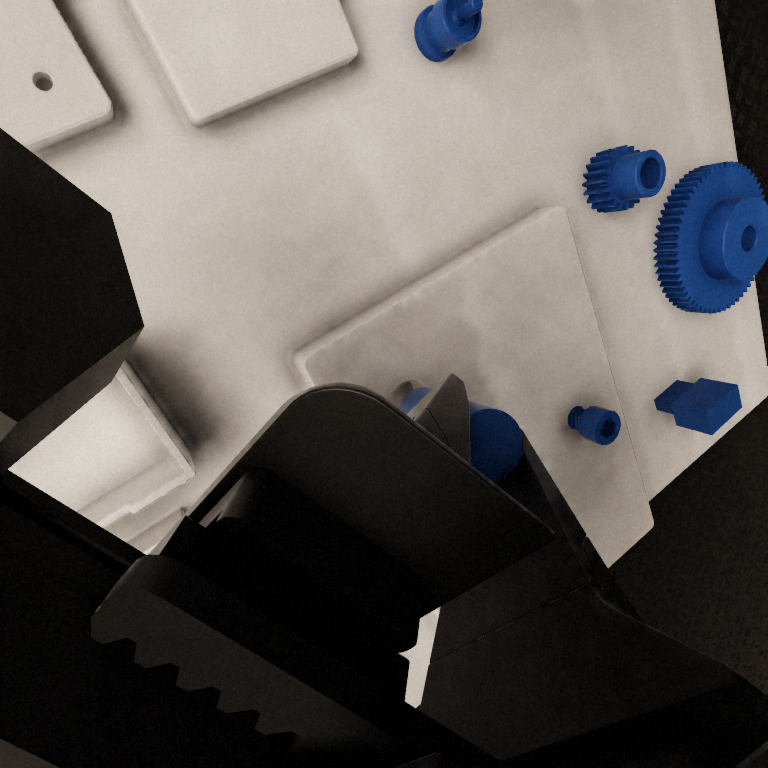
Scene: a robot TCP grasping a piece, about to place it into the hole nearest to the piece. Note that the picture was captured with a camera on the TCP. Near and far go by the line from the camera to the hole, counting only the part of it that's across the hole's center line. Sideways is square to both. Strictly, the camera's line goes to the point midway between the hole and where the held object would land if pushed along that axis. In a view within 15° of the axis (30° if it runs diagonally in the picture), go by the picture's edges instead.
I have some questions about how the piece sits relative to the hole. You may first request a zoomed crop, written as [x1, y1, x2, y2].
[340, 300, 590, 550]
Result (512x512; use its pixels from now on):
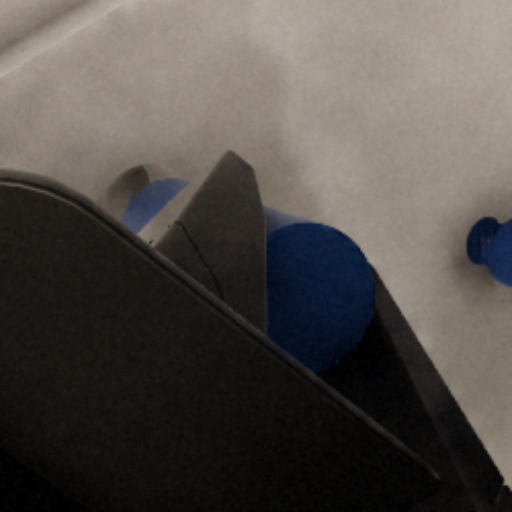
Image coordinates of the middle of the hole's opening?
(146, 218)
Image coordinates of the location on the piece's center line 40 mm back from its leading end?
(272, 282)
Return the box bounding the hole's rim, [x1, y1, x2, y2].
[97, 164, 193, 270]
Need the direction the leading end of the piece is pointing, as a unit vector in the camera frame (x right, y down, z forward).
[-0.21, -0.09, 0.97]
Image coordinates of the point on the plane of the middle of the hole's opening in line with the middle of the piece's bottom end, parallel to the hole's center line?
(147, 219)
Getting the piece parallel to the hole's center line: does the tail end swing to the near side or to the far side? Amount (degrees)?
Far side, 15°
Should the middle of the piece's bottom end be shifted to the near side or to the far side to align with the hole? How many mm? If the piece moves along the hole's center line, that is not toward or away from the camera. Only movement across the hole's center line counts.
Near side, 0.2 mm
